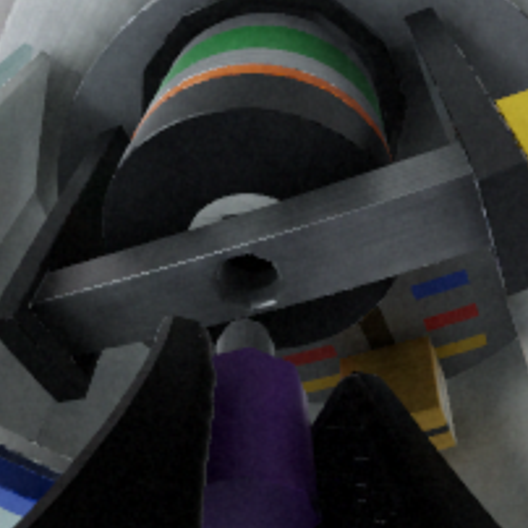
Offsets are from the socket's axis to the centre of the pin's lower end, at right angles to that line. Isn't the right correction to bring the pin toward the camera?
Yes
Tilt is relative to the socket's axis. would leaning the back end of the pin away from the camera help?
yes
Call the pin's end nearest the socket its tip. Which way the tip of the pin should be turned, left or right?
It should be turned to the right.
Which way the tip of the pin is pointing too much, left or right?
It points too much to the left.
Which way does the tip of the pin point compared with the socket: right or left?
Left
